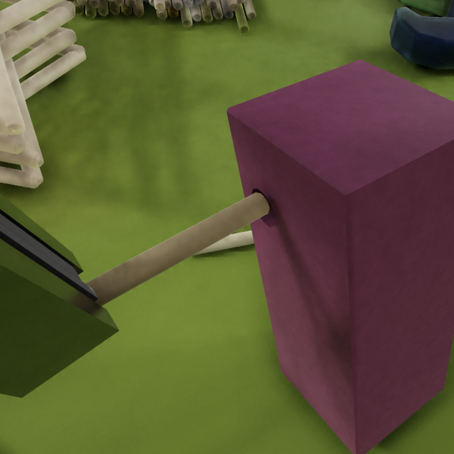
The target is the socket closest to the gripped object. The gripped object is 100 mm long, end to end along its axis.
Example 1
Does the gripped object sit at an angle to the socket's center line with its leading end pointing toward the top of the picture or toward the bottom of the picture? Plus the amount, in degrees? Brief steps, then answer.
Leading end at (264, 201)
20 mm back along its center line: (158, 259)
If it were straight, that would be at (156, 253)
The difference has a component of 6.1 px toward the bottom of the picture
At about 6.41 px/mm, that's 6.1 / 6.41 = 1.0 mm
Its rear end leans asin(1.0 / 20) = 3° that way, so its leading end points toward the top of the picture
=> 3° up

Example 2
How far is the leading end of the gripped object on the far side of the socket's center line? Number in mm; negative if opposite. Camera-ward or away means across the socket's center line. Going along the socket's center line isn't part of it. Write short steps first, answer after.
Leading end at (264, 201), socket at (263, 208)
Gap along the axis ≈ 1.2 mm
Pushed straight in, it lands at (270, 198)
Its miss has a component of 10.1 px nearer to the camera
Scale that way ≈ 2.02 px/mm
Offset = 10.1 / 2.02 = 5.0 mm
=> -5.0

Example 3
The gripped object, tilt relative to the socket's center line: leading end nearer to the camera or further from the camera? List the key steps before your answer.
If it were straight, the gripped object would be seen about 69° from end-on
It's seen about 73° from end-on
Its rear end leans 73 - 69 = 4° further from the camera, so its leading end points nearer to the camera
=> nearer
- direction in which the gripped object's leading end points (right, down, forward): [0.78, -0.50, 0.38]
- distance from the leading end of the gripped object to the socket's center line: 5.1 mm
